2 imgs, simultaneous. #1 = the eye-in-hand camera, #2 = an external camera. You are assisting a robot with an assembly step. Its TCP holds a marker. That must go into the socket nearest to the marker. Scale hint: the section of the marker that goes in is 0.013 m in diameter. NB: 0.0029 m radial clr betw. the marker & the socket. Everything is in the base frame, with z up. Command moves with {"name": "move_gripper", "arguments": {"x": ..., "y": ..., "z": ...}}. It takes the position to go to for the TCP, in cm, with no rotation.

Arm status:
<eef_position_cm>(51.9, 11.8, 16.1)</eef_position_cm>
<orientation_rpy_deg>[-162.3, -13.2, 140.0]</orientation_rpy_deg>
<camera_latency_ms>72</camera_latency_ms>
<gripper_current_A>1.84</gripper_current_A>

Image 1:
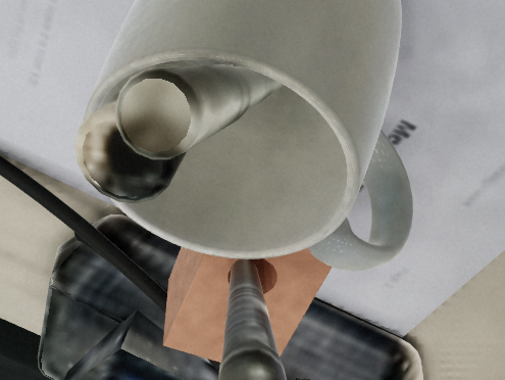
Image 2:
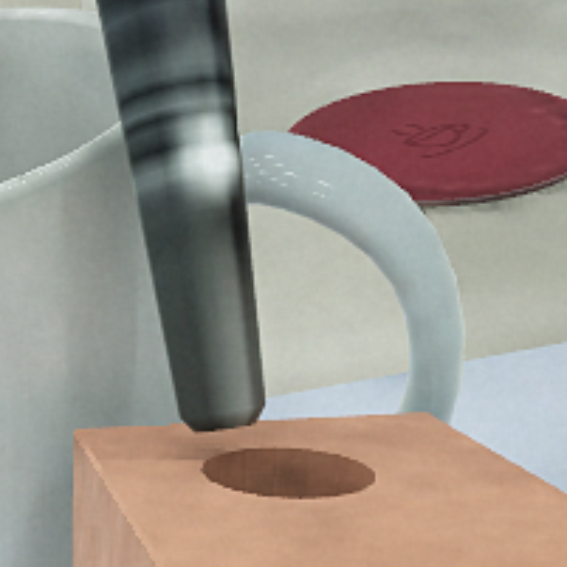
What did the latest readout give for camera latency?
72 ms
